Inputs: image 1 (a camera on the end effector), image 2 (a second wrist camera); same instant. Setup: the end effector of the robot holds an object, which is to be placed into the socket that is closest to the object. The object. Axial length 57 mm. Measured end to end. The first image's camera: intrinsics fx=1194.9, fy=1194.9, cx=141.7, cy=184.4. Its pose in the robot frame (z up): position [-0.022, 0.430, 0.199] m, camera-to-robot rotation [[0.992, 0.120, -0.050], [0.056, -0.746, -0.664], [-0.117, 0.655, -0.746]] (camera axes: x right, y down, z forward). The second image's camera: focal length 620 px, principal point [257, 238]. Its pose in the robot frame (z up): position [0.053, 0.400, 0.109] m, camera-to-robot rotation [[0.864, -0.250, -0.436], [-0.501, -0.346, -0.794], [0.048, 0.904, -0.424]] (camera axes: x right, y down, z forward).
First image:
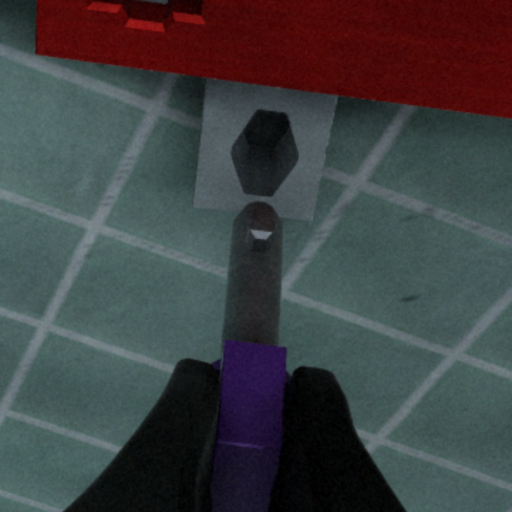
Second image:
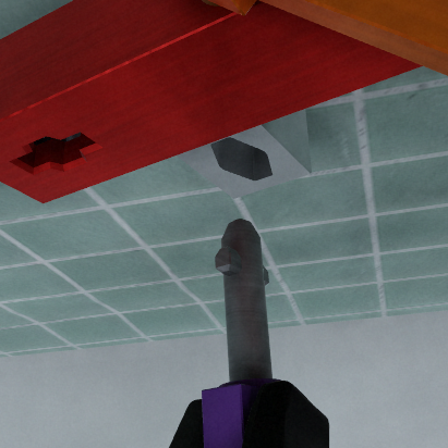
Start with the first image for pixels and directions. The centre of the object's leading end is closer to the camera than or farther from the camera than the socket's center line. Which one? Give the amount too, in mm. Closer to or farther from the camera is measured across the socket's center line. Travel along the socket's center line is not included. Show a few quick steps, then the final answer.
The first image: leading end at [259, 207], socket at [264, 154]
The second image: leading end at [239, 219], socket at [243, 160]
Let g be the gap along the axis, d the offset away from the first image's camera, and s the offset to the right in the first image
s ≈ -0.3 mm
In the first image it looks 9.2 mm out along the axis: 0.64 g + 0.77 d = 9.2
In the second image it looks 13.5 mm out along the axis: 0.85 g + 0.44 d - 0.3 s = 13.5
Solving: g = 16.8 mm, d = -2.0 mm
Final answer: Closer, 2.0 mm
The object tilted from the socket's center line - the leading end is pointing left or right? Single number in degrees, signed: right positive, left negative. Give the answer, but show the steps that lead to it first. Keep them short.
Leading end at [259, 207]
50 mm back along its center line: [242, 453]
If it were straight, that would be at [244, 441]
The difference has a component of 1.0 px left
At about 7.0 px/mm, that's 1.0 / 7.0 = 0.1 mm
Its back end leans asin(0.1 / 50) = 0° that way
Final answer: 0
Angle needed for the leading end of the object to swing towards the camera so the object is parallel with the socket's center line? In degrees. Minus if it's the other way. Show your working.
If it were straight, the object would be seen about 42° from end-on
It's seen about 45° from end-on
Its back end leans 45 - 42 = 3° farther from the camera, so its leading end points closer to the camera
Final answer: -3
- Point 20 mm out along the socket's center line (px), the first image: [259, 228]
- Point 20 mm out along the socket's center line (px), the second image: [246, 234]
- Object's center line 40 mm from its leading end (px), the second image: [252, 397]
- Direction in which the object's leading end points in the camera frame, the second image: [-0.08, -0.92, 0.38]
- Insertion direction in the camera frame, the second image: [-0.05, -0.90, 0.42]
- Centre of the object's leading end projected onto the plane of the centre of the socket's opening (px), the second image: [236, 157]
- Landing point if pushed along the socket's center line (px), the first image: [263, 145]
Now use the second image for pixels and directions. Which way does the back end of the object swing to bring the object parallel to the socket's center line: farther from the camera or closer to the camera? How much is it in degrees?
Closer, 3 deg
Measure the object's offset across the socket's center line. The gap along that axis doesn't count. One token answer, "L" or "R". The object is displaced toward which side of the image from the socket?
L
